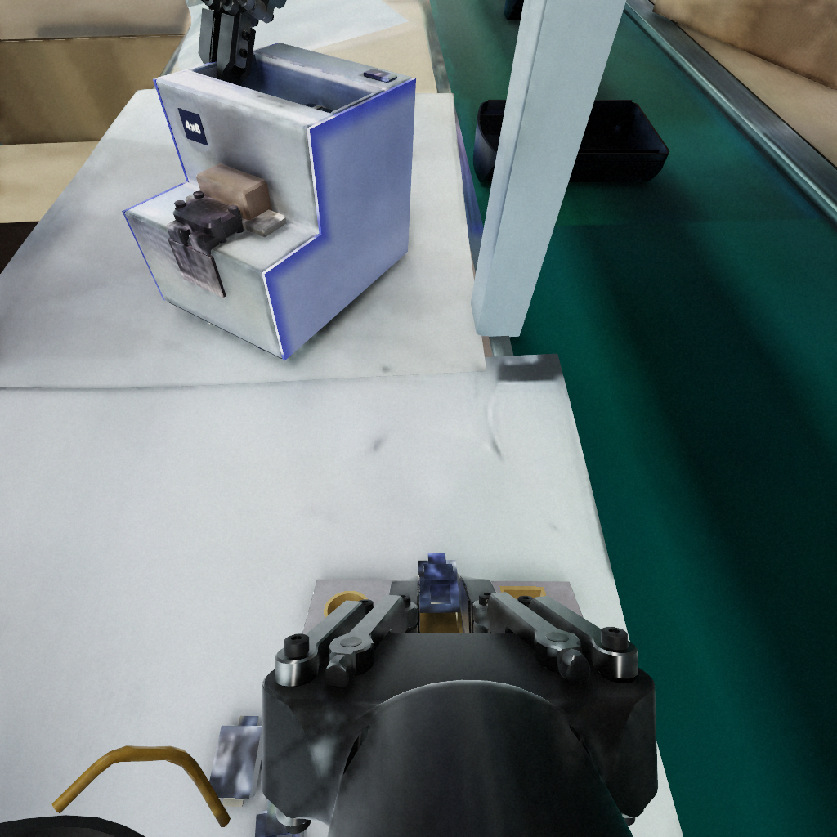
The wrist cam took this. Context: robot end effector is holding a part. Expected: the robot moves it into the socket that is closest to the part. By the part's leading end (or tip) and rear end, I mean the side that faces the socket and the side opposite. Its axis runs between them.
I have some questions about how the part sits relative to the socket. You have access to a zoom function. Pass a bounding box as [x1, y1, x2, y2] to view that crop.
[370, 560, 480, 670]
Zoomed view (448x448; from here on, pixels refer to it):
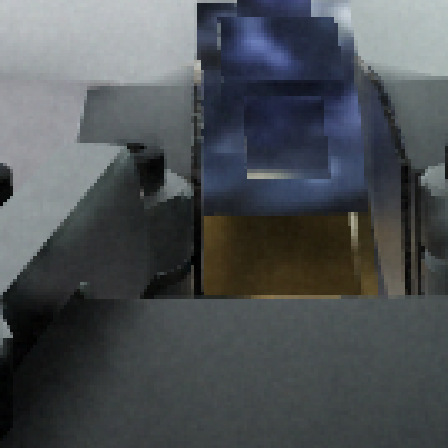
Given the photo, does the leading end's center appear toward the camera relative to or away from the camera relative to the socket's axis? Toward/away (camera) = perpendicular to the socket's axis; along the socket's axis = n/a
Toward
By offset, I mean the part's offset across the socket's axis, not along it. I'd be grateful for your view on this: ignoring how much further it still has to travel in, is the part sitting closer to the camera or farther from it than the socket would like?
closer
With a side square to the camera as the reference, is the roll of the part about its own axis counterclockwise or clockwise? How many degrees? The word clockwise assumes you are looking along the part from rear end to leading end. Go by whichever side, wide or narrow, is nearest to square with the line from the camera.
5 degrees counterclockwise
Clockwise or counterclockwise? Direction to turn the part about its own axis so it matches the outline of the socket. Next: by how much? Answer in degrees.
2 degrees clockwise
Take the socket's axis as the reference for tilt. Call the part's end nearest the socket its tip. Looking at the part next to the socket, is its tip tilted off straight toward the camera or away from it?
Its tip is tilted off toward the camera.
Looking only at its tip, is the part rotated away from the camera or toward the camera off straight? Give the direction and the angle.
Toward the camera, 5°
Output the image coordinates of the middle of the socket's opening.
(274, 202)
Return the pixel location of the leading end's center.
(277, 132)
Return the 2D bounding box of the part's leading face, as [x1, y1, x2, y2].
[195, 58, 368, 215]
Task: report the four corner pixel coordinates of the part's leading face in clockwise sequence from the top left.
(195, 59), (346, 58), (368, 213), (200, 215)
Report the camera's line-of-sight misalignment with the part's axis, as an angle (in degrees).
48
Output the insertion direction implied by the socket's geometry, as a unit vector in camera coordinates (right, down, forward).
[-0.01, 0.90, 0.44]
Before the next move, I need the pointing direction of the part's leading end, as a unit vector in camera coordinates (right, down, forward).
[-0.01, 0.93, 0.36]
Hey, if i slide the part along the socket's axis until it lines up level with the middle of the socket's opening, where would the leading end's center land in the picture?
(274, 217)
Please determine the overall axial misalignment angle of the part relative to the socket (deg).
5
